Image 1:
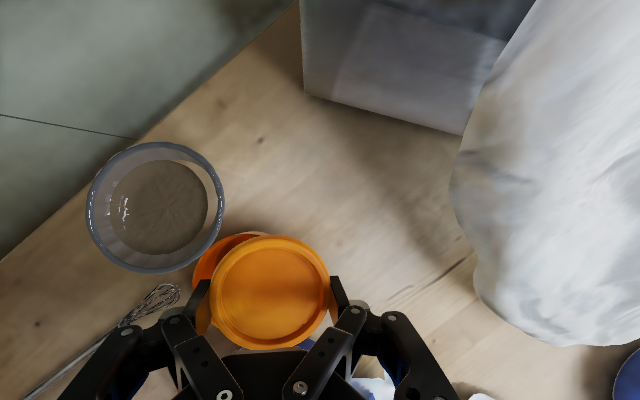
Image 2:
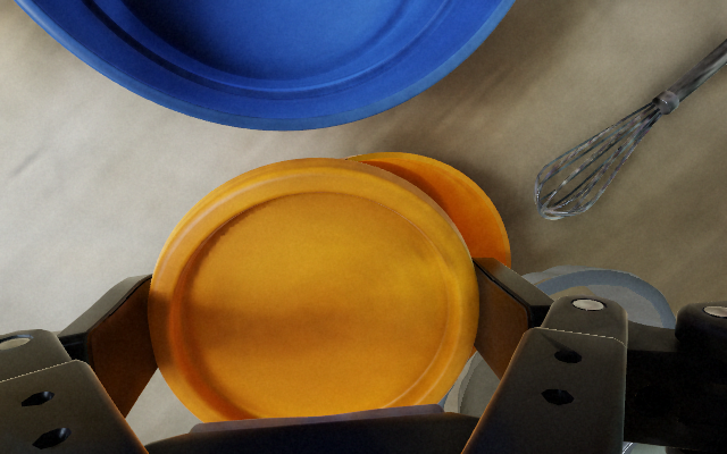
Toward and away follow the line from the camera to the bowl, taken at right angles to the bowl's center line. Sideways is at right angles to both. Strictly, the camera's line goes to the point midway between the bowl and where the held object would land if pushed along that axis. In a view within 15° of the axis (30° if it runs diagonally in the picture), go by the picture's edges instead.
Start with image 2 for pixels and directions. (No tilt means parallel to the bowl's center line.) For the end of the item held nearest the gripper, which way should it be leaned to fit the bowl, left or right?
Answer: right
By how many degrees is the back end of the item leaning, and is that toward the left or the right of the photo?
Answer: 6°, toward the left.
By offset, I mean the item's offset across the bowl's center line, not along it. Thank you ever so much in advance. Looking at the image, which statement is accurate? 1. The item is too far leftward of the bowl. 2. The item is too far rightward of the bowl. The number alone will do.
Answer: 1
